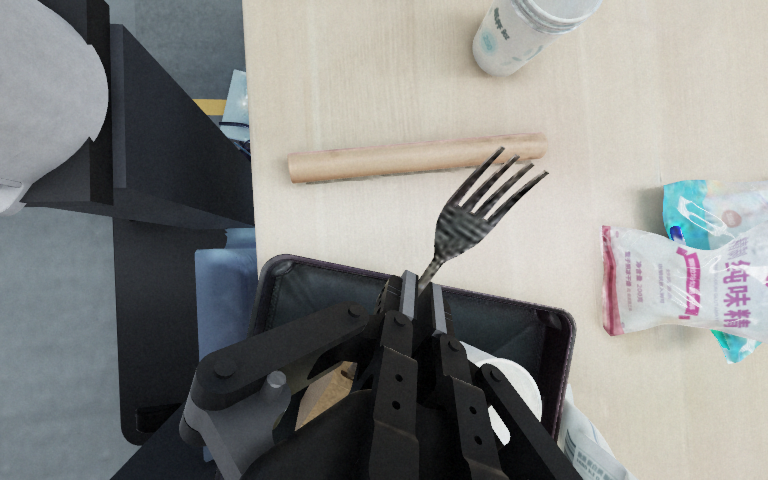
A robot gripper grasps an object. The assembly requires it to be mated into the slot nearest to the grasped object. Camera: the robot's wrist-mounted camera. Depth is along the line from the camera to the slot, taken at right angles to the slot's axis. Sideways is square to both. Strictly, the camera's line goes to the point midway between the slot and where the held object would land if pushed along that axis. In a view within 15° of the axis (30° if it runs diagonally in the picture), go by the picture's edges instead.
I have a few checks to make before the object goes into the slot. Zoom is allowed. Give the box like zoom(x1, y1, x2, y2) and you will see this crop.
zoom(300, 340, 400, 440)
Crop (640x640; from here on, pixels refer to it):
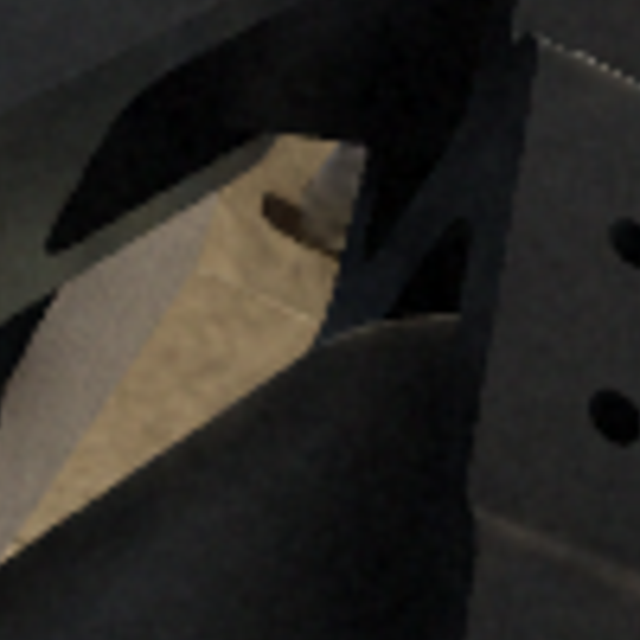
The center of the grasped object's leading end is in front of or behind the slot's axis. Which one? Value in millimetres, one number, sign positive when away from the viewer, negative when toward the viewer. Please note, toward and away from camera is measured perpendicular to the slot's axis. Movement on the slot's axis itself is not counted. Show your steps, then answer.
Leading end at [325, 240], slot at [311, 231]
Gap along the axis ≈ 2.0 mm
Pushed straight in, it lands at [316, 253]
Its miss has a component of 13.7 px toward the viewer
Scale that way ≈ 7.13 px/mm
Offset = 13.7 / 7.13 = 1.9 mm
Final answer: -1.9
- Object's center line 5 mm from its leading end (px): [343, 216]
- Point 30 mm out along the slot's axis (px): [446, 36]
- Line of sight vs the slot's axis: 47°
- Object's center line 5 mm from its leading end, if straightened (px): [347, 208]
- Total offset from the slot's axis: 2.5 mm
